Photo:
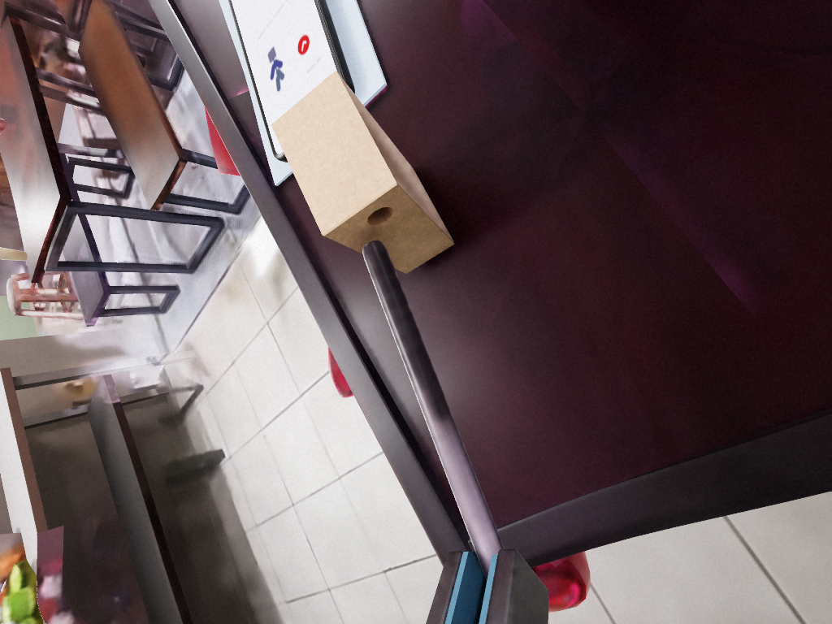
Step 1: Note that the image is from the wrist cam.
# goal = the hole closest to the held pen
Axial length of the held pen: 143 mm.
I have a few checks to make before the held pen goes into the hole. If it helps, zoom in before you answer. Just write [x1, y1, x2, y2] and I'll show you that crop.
[300, 160, 450, 310]
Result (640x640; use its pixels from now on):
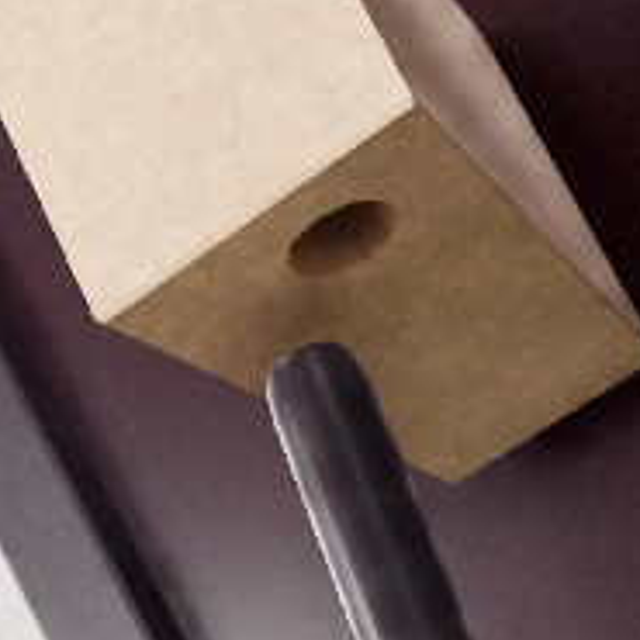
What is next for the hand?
Swing the held pen's back end 5° right and 3° towards the camera, pivoting on its leading end. Shift the held pen 7 mm right and 6 mm towards the camera. Then guide it straight in.
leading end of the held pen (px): x=307, y=360
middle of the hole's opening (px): x=343, y=239
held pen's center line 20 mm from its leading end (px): x=391, y=576
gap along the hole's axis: 5 mm
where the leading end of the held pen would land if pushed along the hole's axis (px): x=281, y=308
